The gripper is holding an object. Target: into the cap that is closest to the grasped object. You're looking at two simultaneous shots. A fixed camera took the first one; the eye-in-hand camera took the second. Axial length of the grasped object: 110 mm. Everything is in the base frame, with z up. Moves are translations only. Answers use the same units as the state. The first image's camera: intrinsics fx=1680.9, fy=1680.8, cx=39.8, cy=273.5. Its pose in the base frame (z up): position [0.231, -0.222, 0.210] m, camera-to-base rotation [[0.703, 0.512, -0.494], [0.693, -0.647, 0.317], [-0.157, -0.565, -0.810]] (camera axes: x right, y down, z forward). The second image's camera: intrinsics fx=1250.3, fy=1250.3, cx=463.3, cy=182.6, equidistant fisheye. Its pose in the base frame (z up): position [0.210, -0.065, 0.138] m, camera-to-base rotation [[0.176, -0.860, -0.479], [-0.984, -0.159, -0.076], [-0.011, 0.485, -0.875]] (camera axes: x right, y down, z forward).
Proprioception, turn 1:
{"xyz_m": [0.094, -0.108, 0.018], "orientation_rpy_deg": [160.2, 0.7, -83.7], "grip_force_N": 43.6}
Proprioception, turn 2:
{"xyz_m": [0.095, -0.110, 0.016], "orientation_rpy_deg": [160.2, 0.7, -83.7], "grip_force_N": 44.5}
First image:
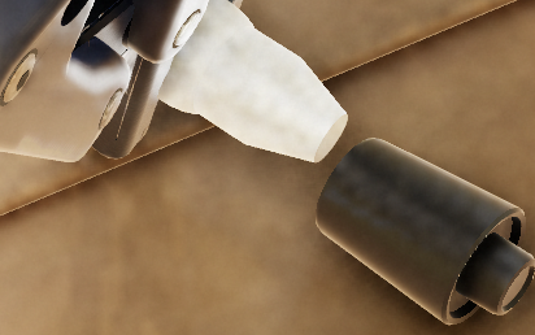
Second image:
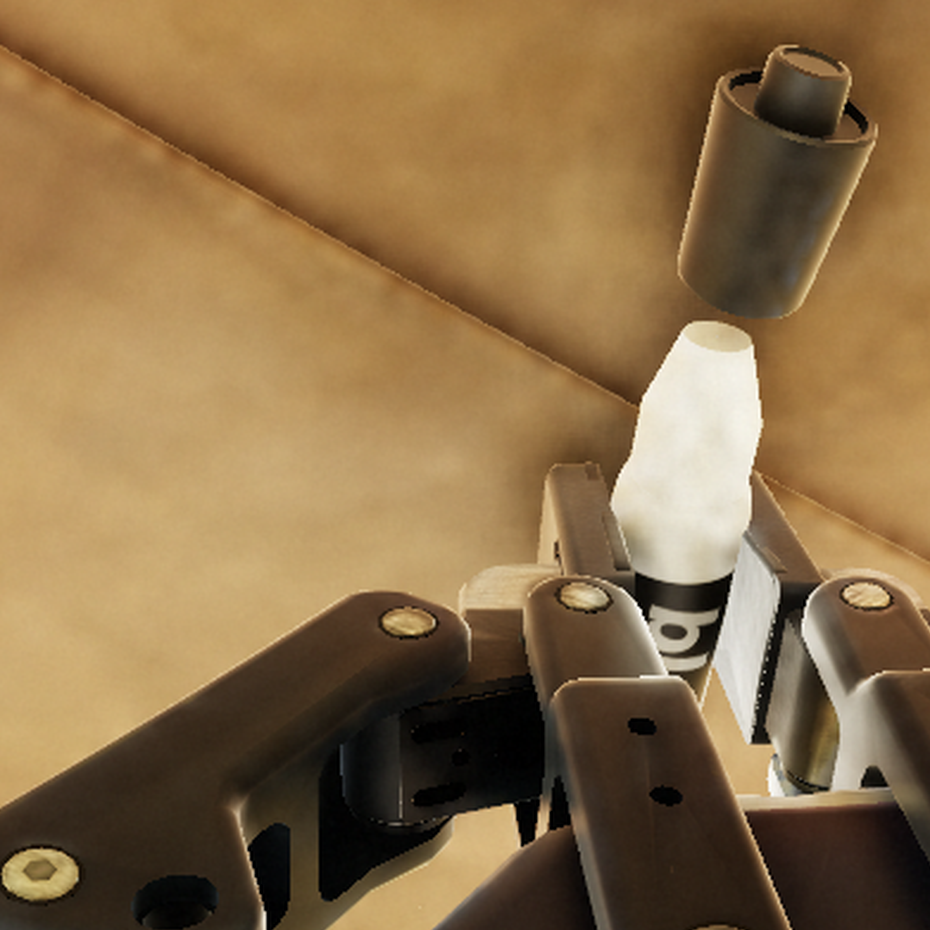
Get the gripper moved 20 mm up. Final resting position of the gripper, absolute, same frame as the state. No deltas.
[0.095, -0.110, 0.036]
